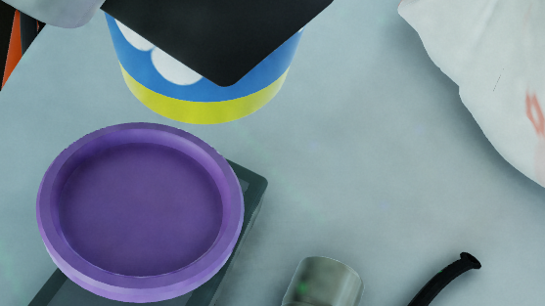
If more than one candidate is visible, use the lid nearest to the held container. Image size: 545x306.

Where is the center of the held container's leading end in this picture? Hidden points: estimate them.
(203, 64)

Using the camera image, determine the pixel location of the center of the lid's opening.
(141, 195)

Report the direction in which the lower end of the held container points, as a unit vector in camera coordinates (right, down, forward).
[0.03, 0.51, 0.86]

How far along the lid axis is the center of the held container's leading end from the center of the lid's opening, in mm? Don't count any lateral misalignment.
23 mm

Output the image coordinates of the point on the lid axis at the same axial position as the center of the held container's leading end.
(138, 131)

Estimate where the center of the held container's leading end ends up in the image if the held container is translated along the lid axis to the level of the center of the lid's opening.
(195, 132)

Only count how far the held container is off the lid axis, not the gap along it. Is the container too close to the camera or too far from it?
Too far

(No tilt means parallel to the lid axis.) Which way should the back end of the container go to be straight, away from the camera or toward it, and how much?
Away from the camera, 3 degrees.

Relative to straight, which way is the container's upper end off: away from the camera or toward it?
Its upper end is off toward the camera.

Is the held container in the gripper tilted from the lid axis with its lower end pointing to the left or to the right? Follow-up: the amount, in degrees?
right, 6 degrees

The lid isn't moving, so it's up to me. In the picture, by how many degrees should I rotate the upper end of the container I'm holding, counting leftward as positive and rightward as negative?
-6°
